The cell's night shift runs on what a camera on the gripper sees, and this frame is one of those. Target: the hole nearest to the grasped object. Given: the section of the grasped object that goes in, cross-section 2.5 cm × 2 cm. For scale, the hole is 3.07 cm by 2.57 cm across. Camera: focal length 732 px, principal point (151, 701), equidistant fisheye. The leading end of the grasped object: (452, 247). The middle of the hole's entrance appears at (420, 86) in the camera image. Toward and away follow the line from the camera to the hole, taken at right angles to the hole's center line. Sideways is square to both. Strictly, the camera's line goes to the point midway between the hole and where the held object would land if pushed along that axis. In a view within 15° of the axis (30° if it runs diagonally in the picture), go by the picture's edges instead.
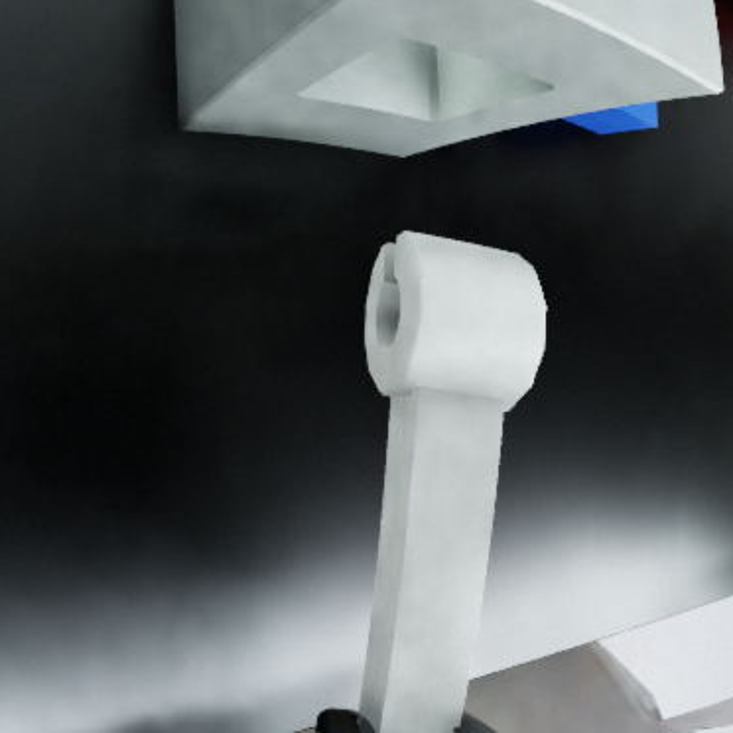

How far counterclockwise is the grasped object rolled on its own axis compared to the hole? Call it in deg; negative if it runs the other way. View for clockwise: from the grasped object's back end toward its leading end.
13
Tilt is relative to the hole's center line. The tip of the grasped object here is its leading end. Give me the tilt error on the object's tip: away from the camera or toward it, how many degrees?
Away from the camera, 8°
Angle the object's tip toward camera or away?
toward
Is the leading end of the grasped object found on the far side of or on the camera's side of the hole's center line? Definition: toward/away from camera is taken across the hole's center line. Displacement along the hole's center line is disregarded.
Far side
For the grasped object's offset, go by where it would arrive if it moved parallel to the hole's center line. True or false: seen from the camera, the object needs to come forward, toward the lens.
True
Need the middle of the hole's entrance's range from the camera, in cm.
11.7 cm
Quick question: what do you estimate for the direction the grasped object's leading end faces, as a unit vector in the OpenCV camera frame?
[0.03, -0.93, -0.38]
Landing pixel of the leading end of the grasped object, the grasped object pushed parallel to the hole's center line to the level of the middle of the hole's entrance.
(449, 102)
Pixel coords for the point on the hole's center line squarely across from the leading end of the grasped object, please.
(423, 238)
